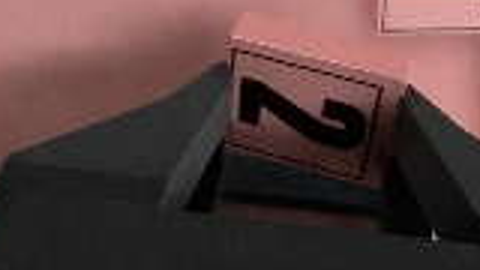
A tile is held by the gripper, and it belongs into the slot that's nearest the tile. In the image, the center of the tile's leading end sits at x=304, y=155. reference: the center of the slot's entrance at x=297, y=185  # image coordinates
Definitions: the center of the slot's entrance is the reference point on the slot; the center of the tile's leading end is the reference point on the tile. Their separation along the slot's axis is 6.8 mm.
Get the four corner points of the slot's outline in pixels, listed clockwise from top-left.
x=209, y=150, x=389, y=172, x=388, y=220, x=202, y=198

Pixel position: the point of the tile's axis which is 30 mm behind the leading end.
x=322, y=44

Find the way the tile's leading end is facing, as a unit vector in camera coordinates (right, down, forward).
[-0.06, 0.65, 0.76]

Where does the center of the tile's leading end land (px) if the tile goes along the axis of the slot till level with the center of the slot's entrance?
x=300, y=176

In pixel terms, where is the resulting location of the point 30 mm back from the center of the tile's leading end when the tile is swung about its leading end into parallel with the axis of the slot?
x=323, y=45

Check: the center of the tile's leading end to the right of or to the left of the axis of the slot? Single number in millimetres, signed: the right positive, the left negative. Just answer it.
+0.4

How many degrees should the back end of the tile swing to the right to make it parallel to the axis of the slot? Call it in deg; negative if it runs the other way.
+1

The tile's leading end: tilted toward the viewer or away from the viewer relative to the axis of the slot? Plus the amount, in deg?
0°

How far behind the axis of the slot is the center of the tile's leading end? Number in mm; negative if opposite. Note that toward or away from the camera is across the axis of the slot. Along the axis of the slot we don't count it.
+2.1

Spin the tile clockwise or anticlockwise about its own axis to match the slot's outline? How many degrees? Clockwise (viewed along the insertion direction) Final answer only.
Anticlockwise, 11°

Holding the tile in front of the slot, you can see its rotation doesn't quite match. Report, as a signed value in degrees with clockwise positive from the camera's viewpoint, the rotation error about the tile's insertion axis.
+11 degrees

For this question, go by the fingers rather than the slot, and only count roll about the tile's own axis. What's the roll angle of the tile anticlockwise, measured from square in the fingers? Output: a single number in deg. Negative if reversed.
-11

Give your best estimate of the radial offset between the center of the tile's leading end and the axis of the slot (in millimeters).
2.2 mm
